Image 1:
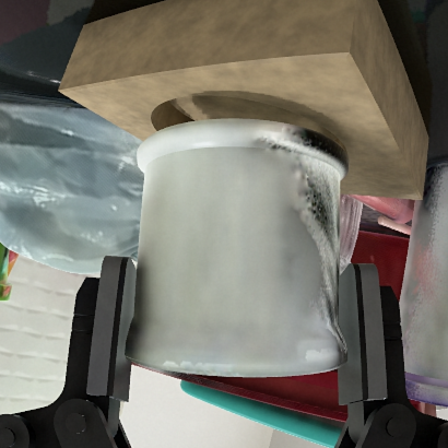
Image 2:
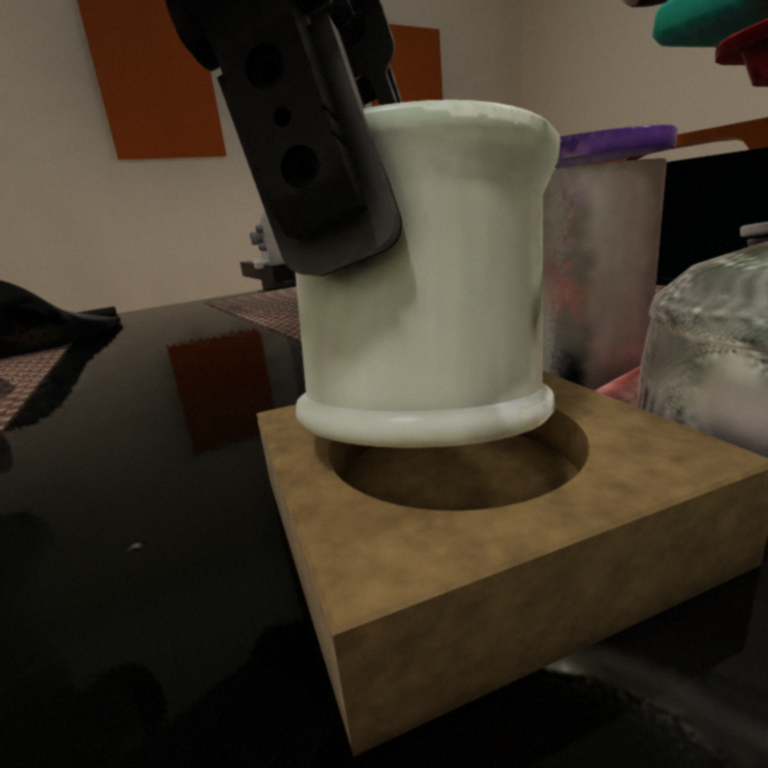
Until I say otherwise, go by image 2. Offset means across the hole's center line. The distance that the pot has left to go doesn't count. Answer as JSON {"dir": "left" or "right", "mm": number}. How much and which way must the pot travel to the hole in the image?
{"dir": "right", "mm": 7}

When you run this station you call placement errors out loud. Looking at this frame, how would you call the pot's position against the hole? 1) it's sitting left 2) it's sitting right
1

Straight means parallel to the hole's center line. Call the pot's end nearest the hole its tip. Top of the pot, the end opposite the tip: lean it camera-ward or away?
Camera-ward

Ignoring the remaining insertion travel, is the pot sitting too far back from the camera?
Yes.

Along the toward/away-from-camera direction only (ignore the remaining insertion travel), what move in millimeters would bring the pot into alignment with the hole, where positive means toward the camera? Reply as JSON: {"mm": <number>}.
{"mm": 1}

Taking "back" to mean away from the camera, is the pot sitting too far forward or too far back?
too far back

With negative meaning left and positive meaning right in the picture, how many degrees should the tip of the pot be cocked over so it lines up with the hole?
2°
